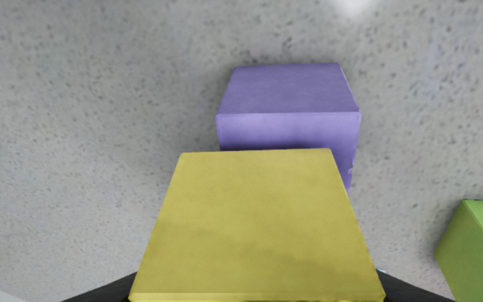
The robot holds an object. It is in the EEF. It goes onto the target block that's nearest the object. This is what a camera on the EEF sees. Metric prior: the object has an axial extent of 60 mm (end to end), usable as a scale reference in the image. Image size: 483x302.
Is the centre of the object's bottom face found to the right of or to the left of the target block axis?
left
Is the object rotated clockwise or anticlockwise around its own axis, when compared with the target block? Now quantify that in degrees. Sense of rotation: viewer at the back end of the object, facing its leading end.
clockwise, 1°
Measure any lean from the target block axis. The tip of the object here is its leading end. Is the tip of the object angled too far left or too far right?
Too far left
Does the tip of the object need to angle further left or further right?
Further right
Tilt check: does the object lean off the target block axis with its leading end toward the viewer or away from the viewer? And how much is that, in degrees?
away, 1°
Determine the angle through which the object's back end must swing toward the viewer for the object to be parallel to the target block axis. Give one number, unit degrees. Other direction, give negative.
-1
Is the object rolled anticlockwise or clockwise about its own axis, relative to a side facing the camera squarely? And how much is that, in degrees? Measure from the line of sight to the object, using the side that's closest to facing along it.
anticlockwise, 2°
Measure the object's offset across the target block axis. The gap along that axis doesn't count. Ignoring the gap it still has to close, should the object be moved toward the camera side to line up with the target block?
Yes
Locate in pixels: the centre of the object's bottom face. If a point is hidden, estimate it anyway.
(256, 203)
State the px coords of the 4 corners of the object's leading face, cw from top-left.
(180, 151), (330, 146), (319, 245), (199, 247)
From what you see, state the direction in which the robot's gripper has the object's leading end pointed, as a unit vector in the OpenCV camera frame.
[0.04, -0.54, 0.84]
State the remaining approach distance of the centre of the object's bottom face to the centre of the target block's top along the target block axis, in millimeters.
9 mm
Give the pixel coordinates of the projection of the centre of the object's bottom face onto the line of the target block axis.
(286, 179)
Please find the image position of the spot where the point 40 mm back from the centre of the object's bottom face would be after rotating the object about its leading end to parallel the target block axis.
(247, 291)
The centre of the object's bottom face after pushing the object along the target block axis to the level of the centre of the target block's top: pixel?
(258, 189)
